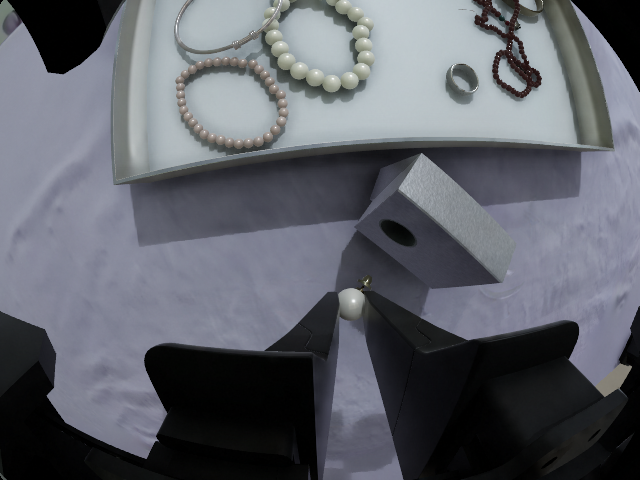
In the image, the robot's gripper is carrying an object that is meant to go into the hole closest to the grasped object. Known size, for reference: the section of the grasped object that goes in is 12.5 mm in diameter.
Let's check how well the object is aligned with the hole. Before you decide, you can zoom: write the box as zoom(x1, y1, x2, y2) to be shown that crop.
zoom(290, 170, 460, 340)
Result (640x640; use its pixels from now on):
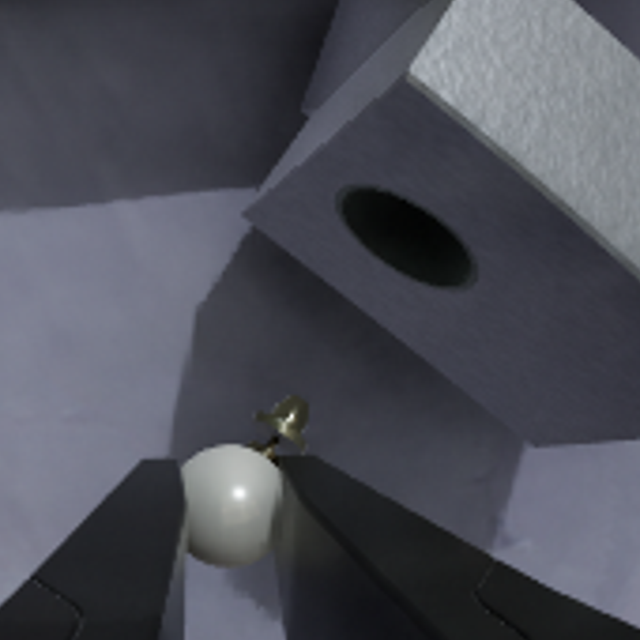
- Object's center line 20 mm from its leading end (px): [196, 553]
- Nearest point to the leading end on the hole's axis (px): [305, 394]
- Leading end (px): [301, 399]
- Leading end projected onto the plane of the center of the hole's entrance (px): [400, 247]
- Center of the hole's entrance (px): [405, 239]
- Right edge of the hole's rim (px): [468, 280]
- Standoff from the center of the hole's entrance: 21 mm
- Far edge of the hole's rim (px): [389, 265]
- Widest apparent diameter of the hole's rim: 150 px
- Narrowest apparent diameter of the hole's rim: 64 px
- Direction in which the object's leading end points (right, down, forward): [0.58, -0.77, 0.26]
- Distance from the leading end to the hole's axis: 3 mm
